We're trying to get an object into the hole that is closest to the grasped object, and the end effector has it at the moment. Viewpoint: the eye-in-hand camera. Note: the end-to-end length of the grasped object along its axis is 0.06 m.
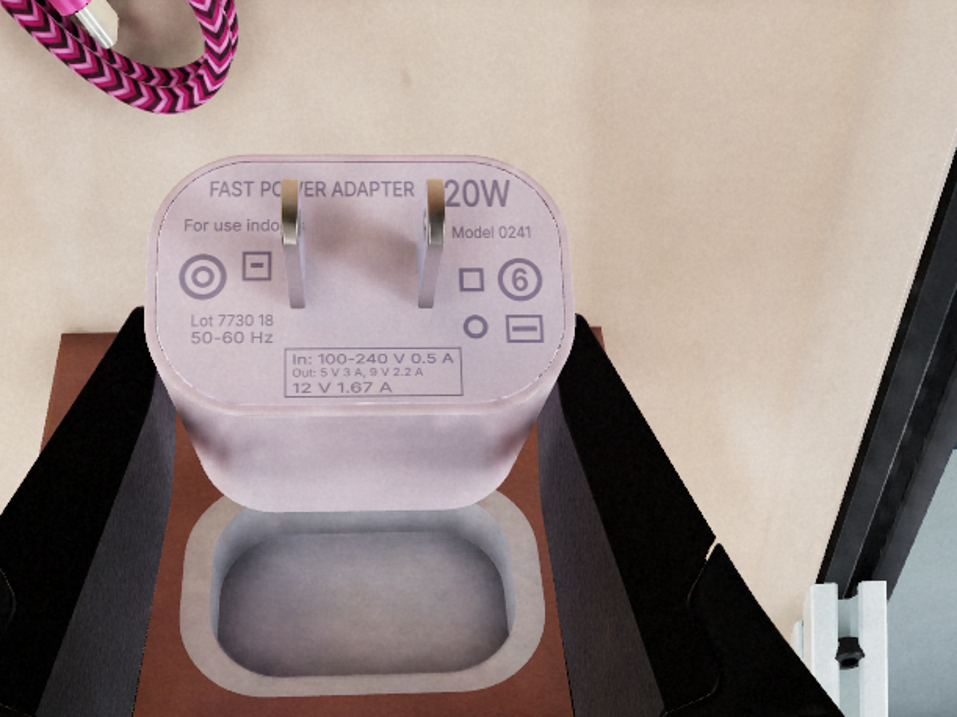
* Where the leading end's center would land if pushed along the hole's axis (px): (360, 568)
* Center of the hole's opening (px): (363, 579)
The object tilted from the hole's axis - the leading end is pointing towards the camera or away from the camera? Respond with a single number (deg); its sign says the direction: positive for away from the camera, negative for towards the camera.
23
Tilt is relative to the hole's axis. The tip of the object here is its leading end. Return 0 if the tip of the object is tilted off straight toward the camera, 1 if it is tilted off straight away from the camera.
1
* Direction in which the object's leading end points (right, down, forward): [-0.05, 0.27, 0.96]
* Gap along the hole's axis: 39.8 mm
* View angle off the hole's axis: 32 deg
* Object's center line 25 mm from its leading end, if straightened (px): (357, 272)
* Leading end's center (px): (358, 408)
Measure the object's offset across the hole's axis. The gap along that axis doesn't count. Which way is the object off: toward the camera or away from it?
Away from the camera, 2.1 mm.
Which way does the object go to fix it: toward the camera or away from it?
Toward the camera, 2.1 mm.
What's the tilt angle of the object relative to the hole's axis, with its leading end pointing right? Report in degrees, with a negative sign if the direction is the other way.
-1
